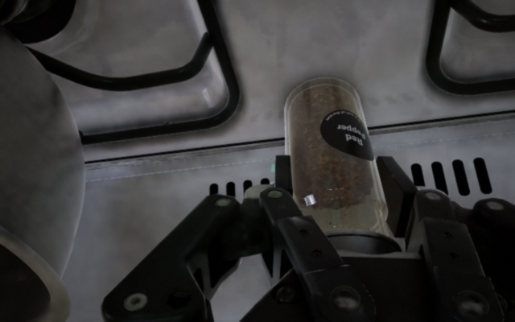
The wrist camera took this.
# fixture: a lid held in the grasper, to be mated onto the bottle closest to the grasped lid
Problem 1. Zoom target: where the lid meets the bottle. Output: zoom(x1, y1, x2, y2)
zoom(260, 142, 440, 322)
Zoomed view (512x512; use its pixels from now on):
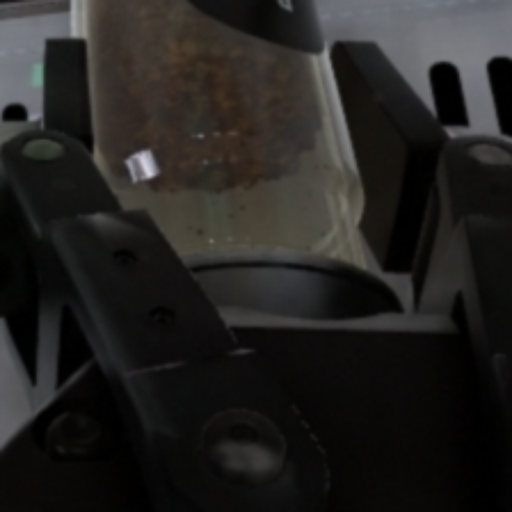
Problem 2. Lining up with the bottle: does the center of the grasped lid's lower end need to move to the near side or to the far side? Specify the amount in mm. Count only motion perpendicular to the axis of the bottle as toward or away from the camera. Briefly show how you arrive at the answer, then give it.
Leading end at (233, 328), bottle at (230, 311)
Gap along the axis ≈ 1.7 mm
Pushed straight on, it lands at (232, 317)
Its miss has a component of 5.8 px to the far side
Scale that way ≈ 3.24 px/mm
Offset = 5.8 / 3.24 = 1.8 mm
=> Near side, 1.8 mm
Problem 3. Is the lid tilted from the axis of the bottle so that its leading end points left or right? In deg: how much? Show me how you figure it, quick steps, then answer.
Leading end at (233, 328)
10 mm back along its center line: (242, 396)
If it were straight, that would be at (243, 396)
The difference has a component of 0.4 px left
At about 7.48 px/mm, that's 0.4 / 7.48 = 0.1 mm
Its rear end leans asin(0.1 / 10) = 1° that way, so its leading end points right
=> Right, 1 degree
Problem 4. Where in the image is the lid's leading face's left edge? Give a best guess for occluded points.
(75, 339)
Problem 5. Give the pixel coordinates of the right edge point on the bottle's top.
(373, 300)
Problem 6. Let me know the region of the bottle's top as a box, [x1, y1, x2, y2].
[93, 240, 372, 369]
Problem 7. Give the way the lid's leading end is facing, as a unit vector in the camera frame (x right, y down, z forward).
[0.04, -0.75, 0.66]
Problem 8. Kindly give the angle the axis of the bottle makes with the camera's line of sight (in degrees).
63 degrees
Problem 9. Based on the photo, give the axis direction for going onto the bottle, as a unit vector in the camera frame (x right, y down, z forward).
[0.04, -0.75, 0.66]
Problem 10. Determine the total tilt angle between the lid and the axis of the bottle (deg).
0 degrees
